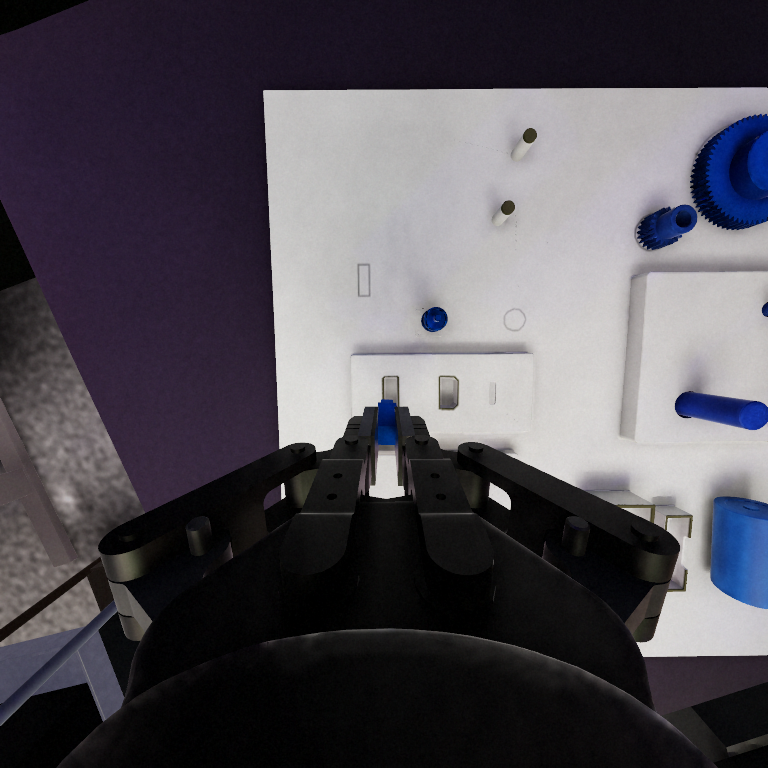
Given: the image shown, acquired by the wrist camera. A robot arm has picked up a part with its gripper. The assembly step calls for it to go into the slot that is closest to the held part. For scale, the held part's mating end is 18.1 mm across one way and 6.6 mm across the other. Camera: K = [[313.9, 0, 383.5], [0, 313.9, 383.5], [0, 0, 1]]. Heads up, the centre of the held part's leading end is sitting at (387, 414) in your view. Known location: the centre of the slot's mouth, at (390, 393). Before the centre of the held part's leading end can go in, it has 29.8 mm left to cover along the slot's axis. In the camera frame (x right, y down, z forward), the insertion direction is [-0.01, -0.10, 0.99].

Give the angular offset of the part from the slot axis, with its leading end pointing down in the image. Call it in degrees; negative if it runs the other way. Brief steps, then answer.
Leading end at (387, 414)
20 mm back along its center line: (387, 430)
If it were straight, that would be at (387, 423)
The difference has a component of 7.4 px down in the image
At about 2.02 px/mm, that's 7.4 / 2.02 = 3.7 mm
Its rear end leans asin(3.7 / 20) = 11° that way, so its leading end points up in the image
Final answer: -11
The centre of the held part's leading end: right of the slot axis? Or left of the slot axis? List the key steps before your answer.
Leading end at (387, 414), slot at (390, 393)
Gap along the axis ≈ 29.8 mm
Pushed straight in, it lands at (386, 405)
Its miss has a component of 4.5 px left
Scale that way ≈ 1.56 px/mm
Offset = 4.5 / 1.56 = 2.9 mm
Final answer: Left
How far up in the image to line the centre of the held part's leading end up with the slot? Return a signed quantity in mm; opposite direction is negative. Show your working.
Leading end at (387, 414), slot at (390, 393)
Gap along the axis ≈ 29.8 mm
Pushed straight in, it lands at (386, 405)
Its miss has a component of 12.1 px down in the image
Scale that way ≈ 1.55 px/mm
Offset = 12.1 / 1.55 = 7.8 mm
Final answer: 7.8
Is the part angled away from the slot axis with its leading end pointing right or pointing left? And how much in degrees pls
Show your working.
Leading end at (387, 414)
20 mm back along its center line: (387, 430)
If it were straight, that would be at (387, 423)
The difference has a component of 0.1 px left
At about 2.06 px/mm, that's 0.1 / 2.06 = 0.0 mm
Its rear end leans asin(0.0 / 20) = 0° that way
Final answer: 0 degrees
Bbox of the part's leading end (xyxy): [381, 399, 393, 429]
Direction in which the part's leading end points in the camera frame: [0.00, -0.28, 0.96]
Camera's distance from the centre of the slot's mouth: 20.1 cm
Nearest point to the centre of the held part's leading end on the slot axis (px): (392, 400)
